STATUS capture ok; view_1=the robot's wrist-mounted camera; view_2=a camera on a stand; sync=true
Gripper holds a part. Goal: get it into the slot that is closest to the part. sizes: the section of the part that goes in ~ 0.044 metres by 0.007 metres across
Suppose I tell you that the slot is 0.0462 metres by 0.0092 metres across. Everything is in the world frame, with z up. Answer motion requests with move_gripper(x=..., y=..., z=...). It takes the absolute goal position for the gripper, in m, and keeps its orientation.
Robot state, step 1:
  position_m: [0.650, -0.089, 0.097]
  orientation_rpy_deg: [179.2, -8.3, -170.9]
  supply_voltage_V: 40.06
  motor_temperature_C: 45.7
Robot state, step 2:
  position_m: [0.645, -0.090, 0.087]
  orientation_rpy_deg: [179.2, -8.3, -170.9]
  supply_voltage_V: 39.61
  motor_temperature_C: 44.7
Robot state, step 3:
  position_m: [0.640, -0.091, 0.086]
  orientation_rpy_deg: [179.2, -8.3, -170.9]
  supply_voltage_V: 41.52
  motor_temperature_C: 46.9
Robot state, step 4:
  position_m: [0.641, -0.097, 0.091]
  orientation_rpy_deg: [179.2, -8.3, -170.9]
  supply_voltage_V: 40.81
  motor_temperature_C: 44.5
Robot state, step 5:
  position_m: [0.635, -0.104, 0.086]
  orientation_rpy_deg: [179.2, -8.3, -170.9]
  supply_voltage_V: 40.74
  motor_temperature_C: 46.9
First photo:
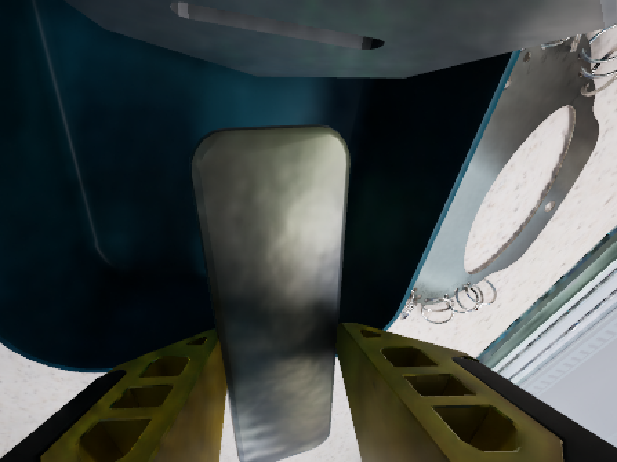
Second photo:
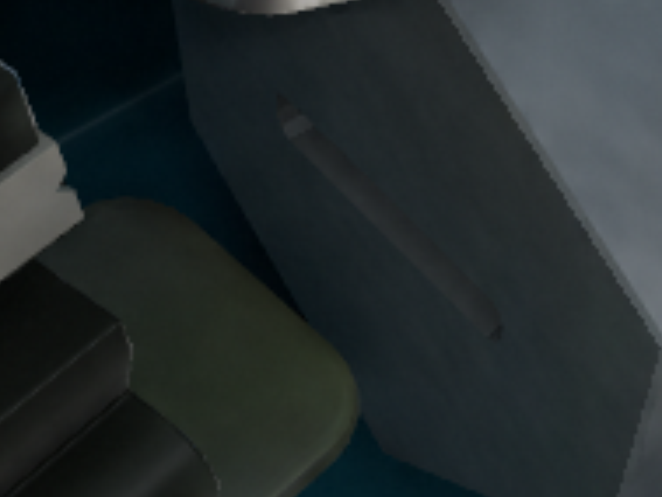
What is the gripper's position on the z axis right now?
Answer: 0.086
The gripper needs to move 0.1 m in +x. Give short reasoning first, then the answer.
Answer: Now at [0.635, -0.104, 0.086]
Move by [0.100, 0.000, 0.000]
x: 0.635 + 0.100 = 0.735
y: -0.104 + 0.000 = -0.104
z: 0.086 + 0.000 = 0.086
Answer: move_gripper(x=0.735, y=-0.104, z=0.086)
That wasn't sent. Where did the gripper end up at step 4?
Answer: [0.641, -0.097, 0.091]
